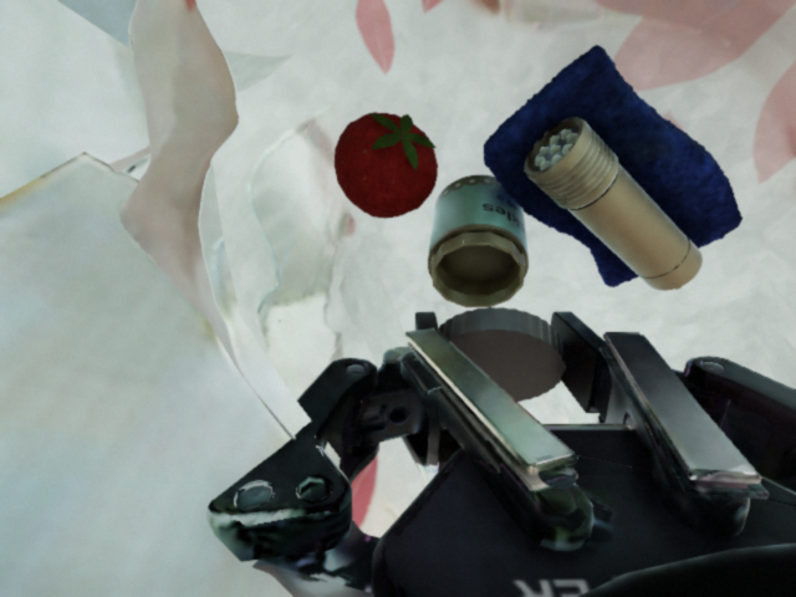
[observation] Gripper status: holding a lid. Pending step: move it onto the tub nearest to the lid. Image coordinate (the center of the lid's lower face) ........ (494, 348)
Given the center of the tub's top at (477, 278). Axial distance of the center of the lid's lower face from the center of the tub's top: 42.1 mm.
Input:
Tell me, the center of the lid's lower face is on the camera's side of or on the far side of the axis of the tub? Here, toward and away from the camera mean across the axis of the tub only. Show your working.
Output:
Leading end at (494, 348), tub at (477, 278)
Gap along the axis ≈ 42.1 mm
Pushed straight on, it lands at (493, 271)
Its miss has a component of 5.9 px towards the camera
Scale that way ≈ 1.57 px/mm
Offset = 5.9 / 1.57 = 3.8 mm
Final answer: Camera's side
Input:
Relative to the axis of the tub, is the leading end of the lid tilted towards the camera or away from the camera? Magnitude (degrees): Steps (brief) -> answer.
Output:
If it were straight, the lid would be seen about 54° from end-on
It's seen about 54° from end-on
Its back end leans 54 - 54 = 0°
Final answer: 0°
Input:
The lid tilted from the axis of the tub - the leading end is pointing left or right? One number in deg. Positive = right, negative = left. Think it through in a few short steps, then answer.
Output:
Leading end at (494, 348)
10 mm back along its center line: (495, 370)
If it were straight, that would be at (495, 370)
The difference has a component of 0.3 px left
At about 2.79 px/mm, that's 0.3 / 2.79 = 0.1 mm
Its back end leans asin(0.1 / 10) = 1° that way, so its leading end points right
Final answer: 1
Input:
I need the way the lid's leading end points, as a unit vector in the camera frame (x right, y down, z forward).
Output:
[0.14, -0.74, 0.66]
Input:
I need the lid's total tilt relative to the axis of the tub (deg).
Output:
1
